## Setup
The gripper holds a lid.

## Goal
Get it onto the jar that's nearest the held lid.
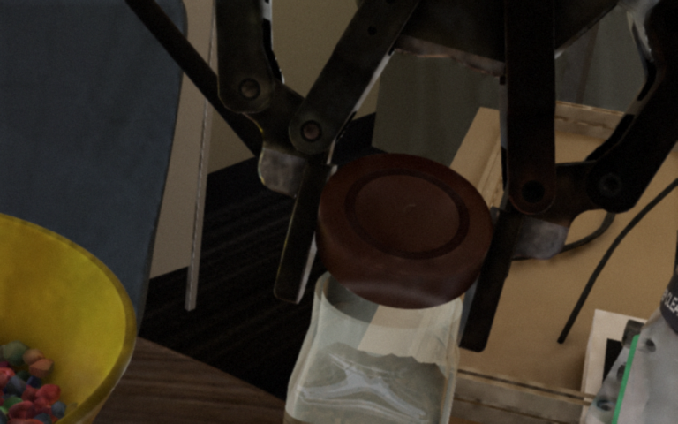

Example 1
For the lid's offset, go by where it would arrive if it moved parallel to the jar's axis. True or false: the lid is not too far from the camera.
False

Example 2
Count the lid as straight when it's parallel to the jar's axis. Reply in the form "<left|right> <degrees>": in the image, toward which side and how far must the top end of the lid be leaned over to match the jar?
left 4

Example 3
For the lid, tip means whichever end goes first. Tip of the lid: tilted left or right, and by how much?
Left by 4°

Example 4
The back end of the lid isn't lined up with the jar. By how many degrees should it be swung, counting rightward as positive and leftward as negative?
-4°

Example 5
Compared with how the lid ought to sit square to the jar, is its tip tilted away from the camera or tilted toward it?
Away from the camera

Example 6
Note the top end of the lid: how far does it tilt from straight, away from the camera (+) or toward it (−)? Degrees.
-23°

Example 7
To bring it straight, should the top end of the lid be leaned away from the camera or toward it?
Lean it 23 degrees away from the camera.
